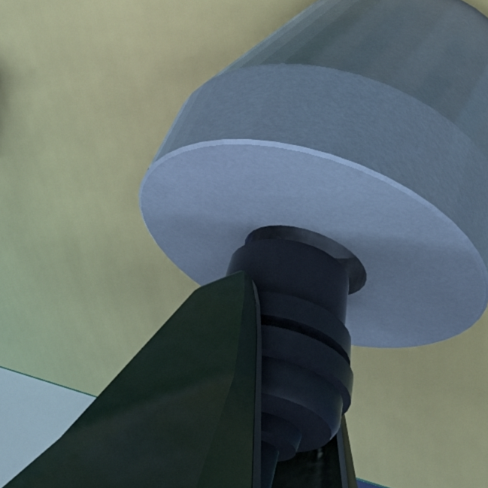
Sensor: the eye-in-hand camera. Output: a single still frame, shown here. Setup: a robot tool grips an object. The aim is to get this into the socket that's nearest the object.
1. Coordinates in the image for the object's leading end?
(288, 276)
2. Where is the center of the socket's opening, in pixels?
(304, 262)
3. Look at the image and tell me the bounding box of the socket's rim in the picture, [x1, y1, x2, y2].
[244, 225, 366, 296]
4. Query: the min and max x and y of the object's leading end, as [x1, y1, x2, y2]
[228, 238, 349, 309]
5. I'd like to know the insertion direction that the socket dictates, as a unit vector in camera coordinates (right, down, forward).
[0.31, -0.79, 0.54]
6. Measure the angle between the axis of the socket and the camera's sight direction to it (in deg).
62 deg
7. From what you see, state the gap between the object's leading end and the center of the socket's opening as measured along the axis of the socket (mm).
5 mm
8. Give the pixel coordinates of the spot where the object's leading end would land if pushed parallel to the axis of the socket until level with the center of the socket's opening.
(294, 259)
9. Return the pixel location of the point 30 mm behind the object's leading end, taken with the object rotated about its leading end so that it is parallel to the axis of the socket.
(245, 396)
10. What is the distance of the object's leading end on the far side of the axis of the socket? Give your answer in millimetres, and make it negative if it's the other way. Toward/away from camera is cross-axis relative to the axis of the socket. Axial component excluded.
0
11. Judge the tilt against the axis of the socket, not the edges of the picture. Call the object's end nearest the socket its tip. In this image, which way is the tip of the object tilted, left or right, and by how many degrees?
Left, 7 degrees
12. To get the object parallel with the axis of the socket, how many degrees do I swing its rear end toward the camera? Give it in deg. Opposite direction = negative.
-7
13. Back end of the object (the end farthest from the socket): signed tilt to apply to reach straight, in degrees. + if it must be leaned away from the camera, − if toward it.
7°
